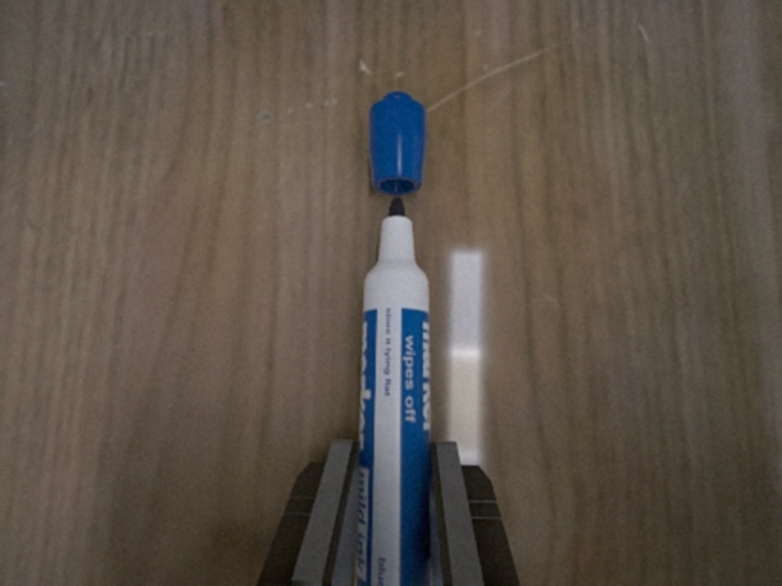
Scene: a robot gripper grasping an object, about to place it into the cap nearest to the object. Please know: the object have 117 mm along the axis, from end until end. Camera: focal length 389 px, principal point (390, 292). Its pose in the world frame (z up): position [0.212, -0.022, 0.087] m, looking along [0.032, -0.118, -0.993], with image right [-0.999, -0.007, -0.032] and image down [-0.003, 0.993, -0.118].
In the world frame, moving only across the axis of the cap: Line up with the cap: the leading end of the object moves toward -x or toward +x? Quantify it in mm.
-x, 0.4 mm
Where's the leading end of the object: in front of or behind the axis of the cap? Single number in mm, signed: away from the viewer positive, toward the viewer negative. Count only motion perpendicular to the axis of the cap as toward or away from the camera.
-1.8
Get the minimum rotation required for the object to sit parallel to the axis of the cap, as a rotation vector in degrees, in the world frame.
[-7, 0, 0]
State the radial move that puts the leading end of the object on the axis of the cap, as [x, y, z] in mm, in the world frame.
[-0.4, 0.0, -1.8]
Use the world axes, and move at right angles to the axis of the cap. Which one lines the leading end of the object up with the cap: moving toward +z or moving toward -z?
-z
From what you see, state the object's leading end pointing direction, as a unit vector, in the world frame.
[0.00, -0.99, -0.12]
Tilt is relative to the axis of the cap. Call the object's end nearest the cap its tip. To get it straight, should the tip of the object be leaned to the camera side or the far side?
Lean it 7° to the camera side.
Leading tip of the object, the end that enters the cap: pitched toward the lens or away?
Away
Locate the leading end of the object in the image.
(395, 196)
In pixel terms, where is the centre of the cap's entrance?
(397, 186)
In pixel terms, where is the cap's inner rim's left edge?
(379, 186)
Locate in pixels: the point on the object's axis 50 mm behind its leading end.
(393, 364)
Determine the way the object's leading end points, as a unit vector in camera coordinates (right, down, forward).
[0.01, -0.97, 0.24]
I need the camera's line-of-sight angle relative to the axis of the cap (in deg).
68 degrees
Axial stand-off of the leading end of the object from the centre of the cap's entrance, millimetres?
3.7 mm
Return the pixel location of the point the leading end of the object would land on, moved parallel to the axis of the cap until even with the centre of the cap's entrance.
(395, 184)
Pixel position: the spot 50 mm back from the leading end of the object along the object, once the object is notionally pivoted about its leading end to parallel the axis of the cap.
(394, 364)
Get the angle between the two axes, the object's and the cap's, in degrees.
7 degrees
